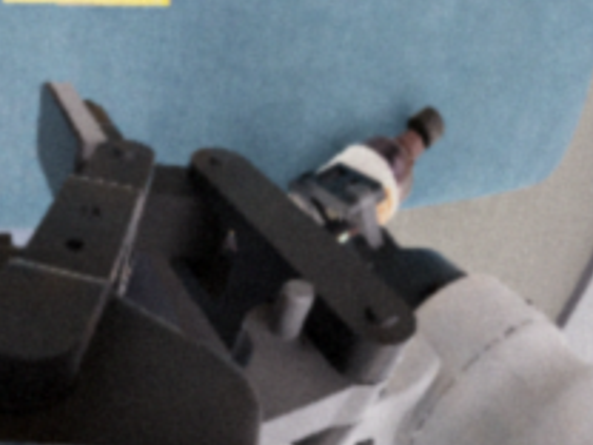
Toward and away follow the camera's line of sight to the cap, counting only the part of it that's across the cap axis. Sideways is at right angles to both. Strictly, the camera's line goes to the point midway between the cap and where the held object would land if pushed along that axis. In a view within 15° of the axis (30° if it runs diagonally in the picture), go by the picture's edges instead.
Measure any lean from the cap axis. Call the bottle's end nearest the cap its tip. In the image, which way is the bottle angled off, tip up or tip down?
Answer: Tip up

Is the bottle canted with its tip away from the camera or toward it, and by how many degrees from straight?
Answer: Tip away from the camera, 8°

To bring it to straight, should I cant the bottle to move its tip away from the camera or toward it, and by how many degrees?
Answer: Tip toward the camera, 8°

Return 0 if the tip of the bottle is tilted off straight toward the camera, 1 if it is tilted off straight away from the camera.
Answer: 1
